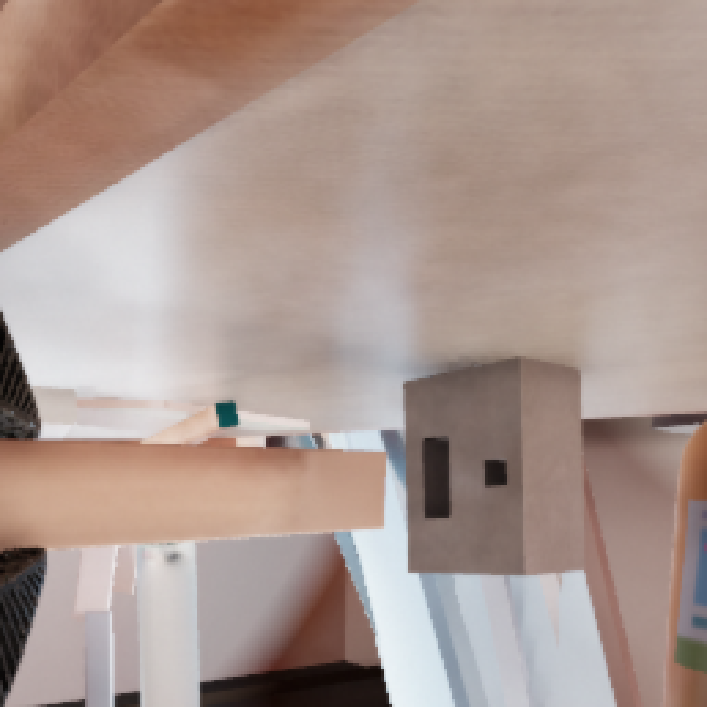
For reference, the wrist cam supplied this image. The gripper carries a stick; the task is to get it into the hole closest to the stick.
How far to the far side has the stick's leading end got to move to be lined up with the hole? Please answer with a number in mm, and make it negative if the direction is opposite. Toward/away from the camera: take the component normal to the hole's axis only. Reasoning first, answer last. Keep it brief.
Leading end at [374, 489], hole at [436, 477]
Gap along the axis ≈ 32.5 mm
Pushed straight in, it lands at [437, 490]
Its miss has a component of 1.1 px to the near side
Scale that way ≈ 1.98 px/mm
Offset = 1.1 / 1.98 = 0.6 mm
Answer: 0.6
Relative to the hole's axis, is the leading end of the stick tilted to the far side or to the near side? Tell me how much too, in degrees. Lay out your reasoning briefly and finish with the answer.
Leading end at [374, 489]
50 mm back along its center line: [266, 491]
If it were straight, that would be at [258, 488]
The difference has a component of 7.7 px to the near side
At about 1.88 px/mm, that's 7.7 / 1.88 = 4.1 mm
Its back end leans asin(4.1 / 50) = 5° that way, so its leading end points to the far side
Answer: 5 deg to the far side
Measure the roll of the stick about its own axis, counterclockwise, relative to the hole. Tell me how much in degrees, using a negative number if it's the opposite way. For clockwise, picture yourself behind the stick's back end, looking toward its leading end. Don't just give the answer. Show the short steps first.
Across its leading end, its midline runs from [373, 527] to [376, 450]
Matched to the hole, that would run from [376, 527] to [373, 451]
So it's rolled about 7° clockwise
Answer: -7
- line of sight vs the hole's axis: 42 deg
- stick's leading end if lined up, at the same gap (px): [374, 476]
